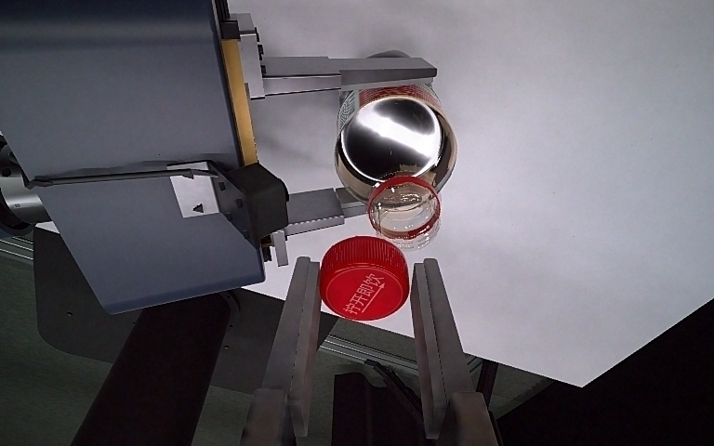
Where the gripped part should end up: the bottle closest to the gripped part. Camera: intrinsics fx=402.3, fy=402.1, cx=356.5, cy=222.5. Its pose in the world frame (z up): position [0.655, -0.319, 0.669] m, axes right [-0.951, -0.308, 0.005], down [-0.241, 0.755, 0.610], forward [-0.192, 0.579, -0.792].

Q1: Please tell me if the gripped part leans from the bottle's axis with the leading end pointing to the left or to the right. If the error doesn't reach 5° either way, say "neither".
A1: neither
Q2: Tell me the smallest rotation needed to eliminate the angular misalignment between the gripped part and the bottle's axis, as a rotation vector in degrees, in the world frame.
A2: [1, -1, 0]
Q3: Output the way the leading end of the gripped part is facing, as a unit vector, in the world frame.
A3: [-0.01, -0.02, -1.00]
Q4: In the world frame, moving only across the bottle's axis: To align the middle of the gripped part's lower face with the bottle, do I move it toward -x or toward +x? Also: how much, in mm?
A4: -x, 17.0 mm
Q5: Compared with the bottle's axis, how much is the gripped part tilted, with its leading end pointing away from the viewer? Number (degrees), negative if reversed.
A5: -0.5
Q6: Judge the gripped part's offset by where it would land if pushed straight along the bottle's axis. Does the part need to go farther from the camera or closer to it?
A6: Farther from the camera, by 3.4 mm.
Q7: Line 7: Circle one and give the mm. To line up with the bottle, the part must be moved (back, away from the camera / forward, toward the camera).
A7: Back, away from the camera, 3.4 mm
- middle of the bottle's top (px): (407, 228)
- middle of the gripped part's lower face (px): (364, 267)
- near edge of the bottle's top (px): (405, 202)
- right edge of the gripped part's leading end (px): (407, 264)
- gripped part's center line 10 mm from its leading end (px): (364, 289)
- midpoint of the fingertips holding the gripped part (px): (366, 279)
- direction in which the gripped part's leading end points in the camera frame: [0.01, -0.62, 0.79]
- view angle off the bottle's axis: 39.0°
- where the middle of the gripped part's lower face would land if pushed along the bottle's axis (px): (363, 226)
